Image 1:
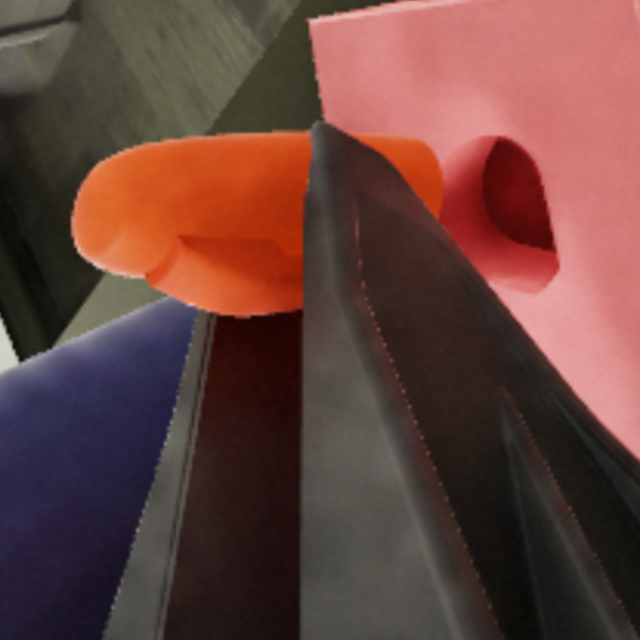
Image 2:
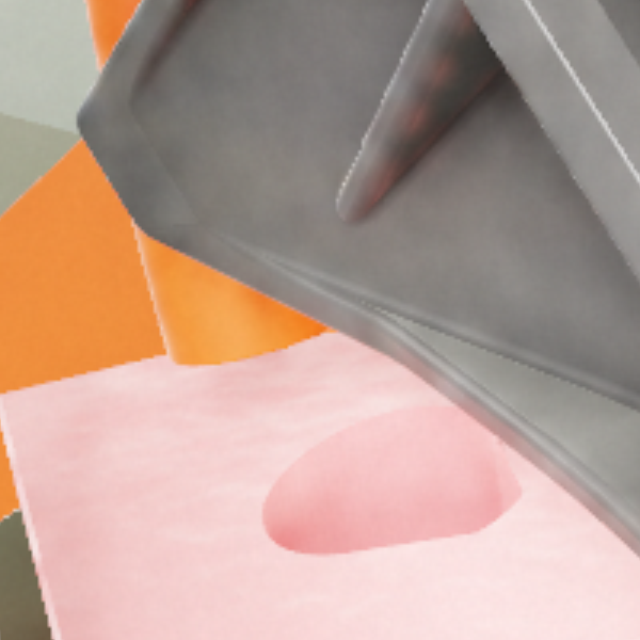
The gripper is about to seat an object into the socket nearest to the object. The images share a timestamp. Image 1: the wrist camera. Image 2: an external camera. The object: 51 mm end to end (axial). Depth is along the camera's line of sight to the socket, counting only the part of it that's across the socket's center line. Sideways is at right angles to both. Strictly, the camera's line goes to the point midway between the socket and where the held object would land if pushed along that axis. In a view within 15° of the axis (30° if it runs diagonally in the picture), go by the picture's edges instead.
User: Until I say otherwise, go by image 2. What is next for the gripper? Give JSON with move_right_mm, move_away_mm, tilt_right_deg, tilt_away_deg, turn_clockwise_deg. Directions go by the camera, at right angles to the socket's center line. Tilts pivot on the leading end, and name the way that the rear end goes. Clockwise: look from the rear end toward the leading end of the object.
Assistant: {"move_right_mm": 6.4, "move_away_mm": -3.6, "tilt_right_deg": 3, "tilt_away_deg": -15, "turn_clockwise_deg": 0}
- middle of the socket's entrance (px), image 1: (489, 212)
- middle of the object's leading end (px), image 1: (394, 211)
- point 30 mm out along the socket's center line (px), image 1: (367, 280)
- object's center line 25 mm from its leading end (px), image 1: (268, 213)
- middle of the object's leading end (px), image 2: (286, 323)
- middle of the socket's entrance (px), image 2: (389, 480)
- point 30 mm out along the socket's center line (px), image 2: (336, 178)
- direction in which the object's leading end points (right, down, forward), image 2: [0.22, 0.92, 0.33]
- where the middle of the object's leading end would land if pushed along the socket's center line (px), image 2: (314, 473)
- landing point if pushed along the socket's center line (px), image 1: (452, 183)
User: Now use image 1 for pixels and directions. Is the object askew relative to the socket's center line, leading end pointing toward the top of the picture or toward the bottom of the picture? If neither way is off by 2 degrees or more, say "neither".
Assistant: down
